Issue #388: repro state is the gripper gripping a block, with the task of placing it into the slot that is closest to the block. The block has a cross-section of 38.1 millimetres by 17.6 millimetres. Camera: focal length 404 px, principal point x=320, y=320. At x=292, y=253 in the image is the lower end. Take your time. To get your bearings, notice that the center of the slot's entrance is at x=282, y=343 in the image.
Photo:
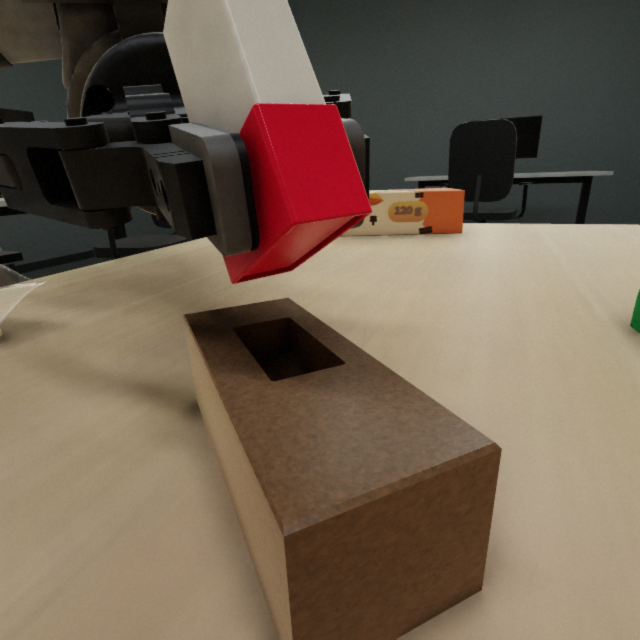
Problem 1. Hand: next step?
Tilt the block's upper end 14° to the right and 23° nearer to the camera, pivoting on its lower end. Turn it 8° clockwise, as seen from its upper end. Move the block 4 mm to the left and 17 mm further from the camera. Then slide it straight in.
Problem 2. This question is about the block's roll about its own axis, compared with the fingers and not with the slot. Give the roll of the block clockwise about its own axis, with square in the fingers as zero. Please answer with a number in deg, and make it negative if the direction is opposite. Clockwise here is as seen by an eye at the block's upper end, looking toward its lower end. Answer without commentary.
-9
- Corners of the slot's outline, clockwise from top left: x=231, y=327, x=289, y=317, x=346, y=363, x=271, y=382
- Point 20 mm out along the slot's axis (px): x=277, y=273
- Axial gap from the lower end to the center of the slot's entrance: 28 mm
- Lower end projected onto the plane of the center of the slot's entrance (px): x=299, y=370
